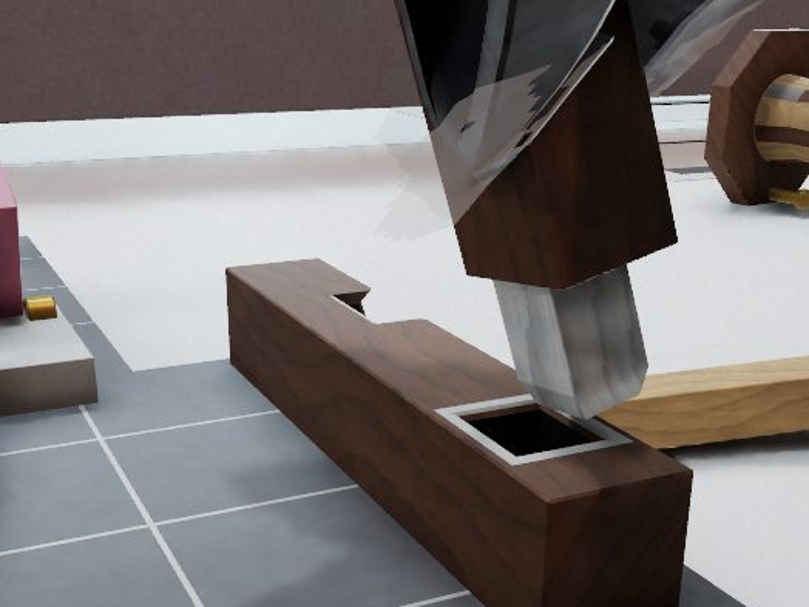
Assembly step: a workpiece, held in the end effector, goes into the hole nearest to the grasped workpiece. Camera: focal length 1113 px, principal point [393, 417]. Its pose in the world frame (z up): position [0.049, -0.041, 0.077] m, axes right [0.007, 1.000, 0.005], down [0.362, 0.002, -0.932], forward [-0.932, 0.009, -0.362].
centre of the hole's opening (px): [530, 425]
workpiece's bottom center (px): [588, 399]
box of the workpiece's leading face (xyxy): [532, 378, 646, 422]
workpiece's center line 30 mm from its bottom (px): [526, 138]
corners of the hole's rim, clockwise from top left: [458, 413], [541, 399], [605, 437], [518, 454]
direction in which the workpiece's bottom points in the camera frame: [0.27, 0.91, 0.32]
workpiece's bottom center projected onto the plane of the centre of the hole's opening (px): [586, 426]
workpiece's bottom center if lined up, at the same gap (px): [531, 398]
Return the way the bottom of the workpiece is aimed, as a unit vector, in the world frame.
[0.03, 0.28, -0.96]
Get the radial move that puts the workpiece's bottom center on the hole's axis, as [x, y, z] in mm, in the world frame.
[-0.3, -6.3, 0.0]
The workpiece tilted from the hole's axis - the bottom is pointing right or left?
right
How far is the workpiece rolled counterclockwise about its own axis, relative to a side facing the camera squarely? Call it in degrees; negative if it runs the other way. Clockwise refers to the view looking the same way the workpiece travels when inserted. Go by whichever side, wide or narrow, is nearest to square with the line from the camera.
31
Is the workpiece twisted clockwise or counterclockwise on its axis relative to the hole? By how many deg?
counterclockwise, 1 deg
